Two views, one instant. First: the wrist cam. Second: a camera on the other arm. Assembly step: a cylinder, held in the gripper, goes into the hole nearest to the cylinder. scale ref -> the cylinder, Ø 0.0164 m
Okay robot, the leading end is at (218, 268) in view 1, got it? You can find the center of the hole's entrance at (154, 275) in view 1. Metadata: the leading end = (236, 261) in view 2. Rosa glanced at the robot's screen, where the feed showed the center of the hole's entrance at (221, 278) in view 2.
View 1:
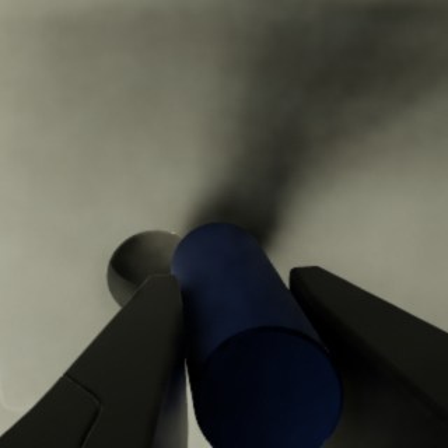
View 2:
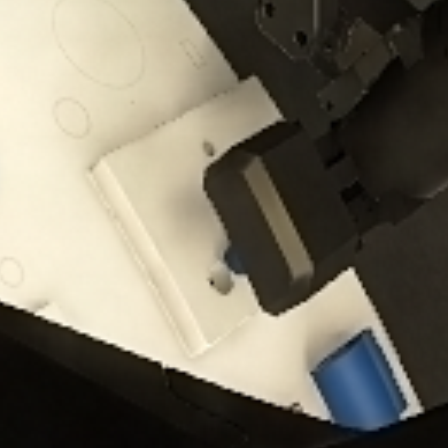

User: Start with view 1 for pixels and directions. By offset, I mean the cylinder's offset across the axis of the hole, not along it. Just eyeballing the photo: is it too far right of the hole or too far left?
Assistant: It's too far right.

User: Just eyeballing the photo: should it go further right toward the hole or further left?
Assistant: It should go further left.

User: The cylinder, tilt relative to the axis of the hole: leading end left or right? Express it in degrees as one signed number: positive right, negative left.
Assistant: 1

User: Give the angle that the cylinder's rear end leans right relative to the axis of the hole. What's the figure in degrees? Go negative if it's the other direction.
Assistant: -1

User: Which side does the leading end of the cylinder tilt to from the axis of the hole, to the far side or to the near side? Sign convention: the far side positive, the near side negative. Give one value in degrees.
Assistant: 8
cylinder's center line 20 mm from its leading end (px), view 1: (233, 308)
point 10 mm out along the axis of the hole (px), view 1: (159, 300)
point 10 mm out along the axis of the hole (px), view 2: (233, 268)
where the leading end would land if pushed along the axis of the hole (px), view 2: (230, 266)
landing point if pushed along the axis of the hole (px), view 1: (213, 257)
